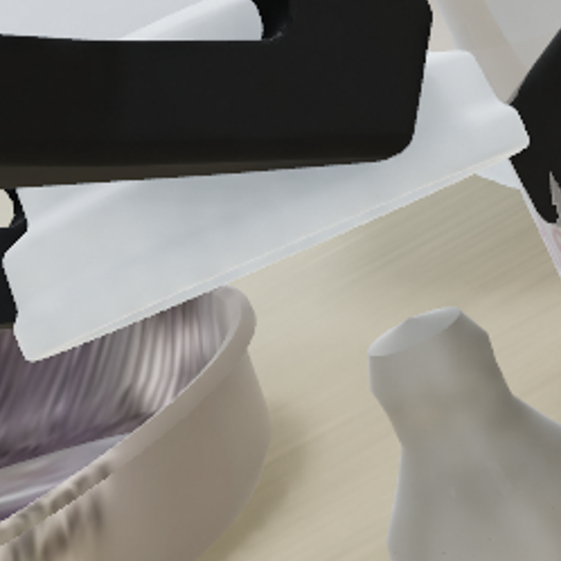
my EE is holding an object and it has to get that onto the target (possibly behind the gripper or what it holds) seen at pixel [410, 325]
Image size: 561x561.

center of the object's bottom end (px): (276, 257)
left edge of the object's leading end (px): (29, 364)
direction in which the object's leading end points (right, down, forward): [0.40, 0.92, -0.01]
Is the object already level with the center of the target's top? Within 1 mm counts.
no
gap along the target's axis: 11.3 mm
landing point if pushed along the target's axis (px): (327, 361)
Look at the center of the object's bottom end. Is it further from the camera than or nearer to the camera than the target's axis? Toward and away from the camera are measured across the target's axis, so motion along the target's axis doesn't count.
further
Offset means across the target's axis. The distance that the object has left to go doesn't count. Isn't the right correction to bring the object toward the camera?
Yes
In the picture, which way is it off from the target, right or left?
left
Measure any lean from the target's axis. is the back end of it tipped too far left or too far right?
right
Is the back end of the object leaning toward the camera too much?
No
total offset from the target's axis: 8.6 mm
